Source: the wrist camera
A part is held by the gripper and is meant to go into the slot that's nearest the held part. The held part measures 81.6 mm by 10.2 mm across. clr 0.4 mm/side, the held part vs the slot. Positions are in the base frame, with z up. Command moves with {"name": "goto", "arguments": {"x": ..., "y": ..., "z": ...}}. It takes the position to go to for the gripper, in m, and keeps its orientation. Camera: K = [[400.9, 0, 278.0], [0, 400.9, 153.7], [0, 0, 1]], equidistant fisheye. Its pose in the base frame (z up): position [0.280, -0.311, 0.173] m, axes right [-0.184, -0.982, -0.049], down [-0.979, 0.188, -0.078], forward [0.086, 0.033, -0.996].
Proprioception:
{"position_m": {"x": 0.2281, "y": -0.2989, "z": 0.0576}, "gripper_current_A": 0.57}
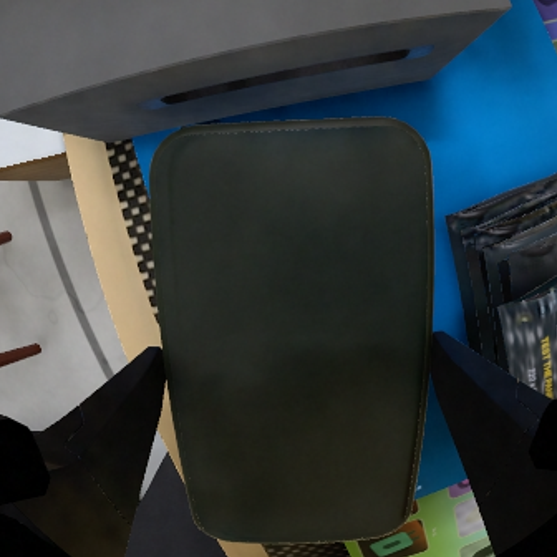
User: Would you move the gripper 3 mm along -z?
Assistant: {"name": "goto", "arguments": {"x": 0.2281, "y": -0.2989, "z": 0.0546}}
